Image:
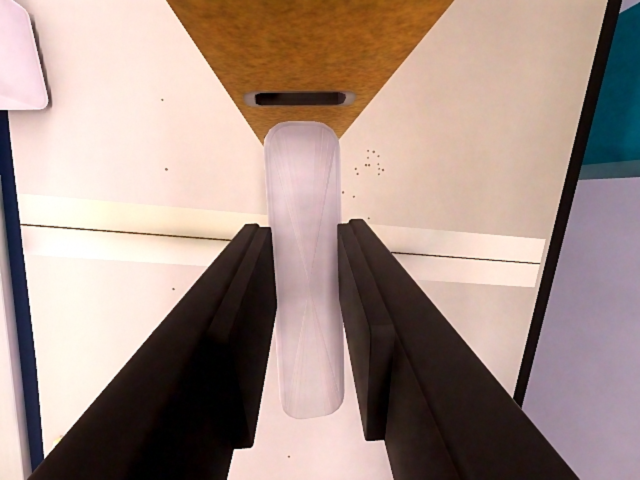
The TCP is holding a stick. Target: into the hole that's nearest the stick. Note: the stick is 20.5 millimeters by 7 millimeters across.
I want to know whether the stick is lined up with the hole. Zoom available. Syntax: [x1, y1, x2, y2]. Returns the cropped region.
[90, 0, 480, 390]
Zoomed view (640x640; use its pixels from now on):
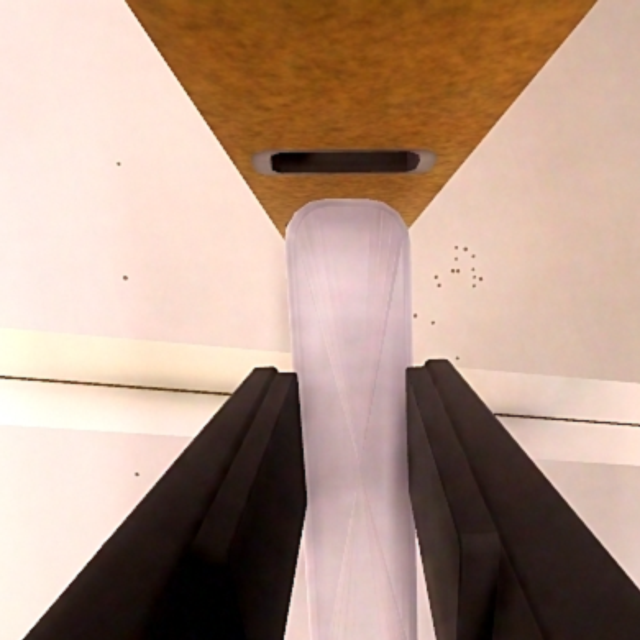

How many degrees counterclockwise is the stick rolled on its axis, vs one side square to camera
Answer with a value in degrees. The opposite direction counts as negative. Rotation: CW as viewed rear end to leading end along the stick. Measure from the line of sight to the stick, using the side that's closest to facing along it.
-5

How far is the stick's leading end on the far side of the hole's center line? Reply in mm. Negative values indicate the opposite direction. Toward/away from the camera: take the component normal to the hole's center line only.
5.1

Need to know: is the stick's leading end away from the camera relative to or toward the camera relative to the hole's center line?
away

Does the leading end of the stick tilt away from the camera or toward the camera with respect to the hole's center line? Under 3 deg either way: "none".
none

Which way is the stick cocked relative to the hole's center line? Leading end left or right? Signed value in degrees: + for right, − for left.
0

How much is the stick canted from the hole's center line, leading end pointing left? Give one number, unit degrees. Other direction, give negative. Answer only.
0

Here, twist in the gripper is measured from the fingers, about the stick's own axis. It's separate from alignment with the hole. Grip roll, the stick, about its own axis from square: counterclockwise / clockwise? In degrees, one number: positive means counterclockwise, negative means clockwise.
-7
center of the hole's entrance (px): (345, 162)
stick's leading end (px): (346, 199)
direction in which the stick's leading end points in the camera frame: [-0.03, -0.98, -0.17]
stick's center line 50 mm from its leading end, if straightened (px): (361, 493)
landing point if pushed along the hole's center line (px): (345, 174)
